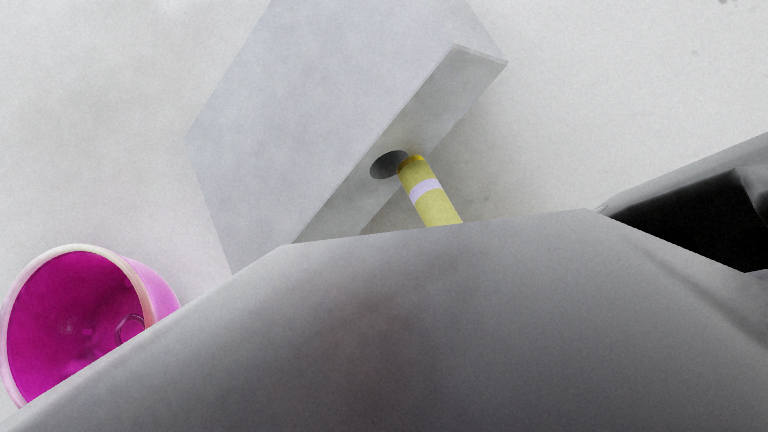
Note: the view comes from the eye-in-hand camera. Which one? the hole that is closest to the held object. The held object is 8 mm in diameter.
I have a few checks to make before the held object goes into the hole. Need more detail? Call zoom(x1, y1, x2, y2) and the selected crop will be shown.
zoom(340, 110, 470, 240)
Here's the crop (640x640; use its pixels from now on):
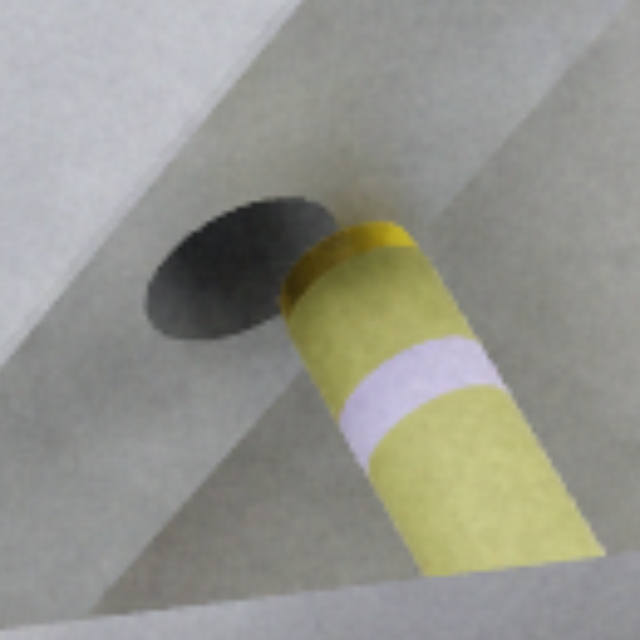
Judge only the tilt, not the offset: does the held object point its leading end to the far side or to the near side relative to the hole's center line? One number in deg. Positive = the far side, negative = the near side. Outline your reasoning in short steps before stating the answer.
If it were straight, the held object would be seen about 57° from end-on
It's seen about 59° from end-on
Its tail end leans 59 - 57 = 2° to the far side, so its leading end points to the near side
Answer: -2
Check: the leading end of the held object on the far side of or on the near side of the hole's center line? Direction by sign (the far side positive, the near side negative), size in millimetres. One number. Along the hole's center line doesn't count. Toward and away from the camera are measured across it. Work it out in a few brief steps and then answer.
Leading end at (341, 268), hole at (242, 270)
Gap along the axis ≈ 0.4 mm
Pushed straight in, it lands at (338, 262)
Its miss has a component of 38.9 px to the far side
Scale that way ≈ 11.07 px/mm
Offset = 38.9 / 11.07 = 3.5 mm
Answer: 3.5
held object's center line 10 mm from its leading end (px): (429, 420)
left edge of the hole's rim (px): (148, 321)
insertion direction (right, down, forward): [-0.39, -0.77, 0.51]
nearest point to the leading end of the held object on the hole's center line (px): (245, 276)
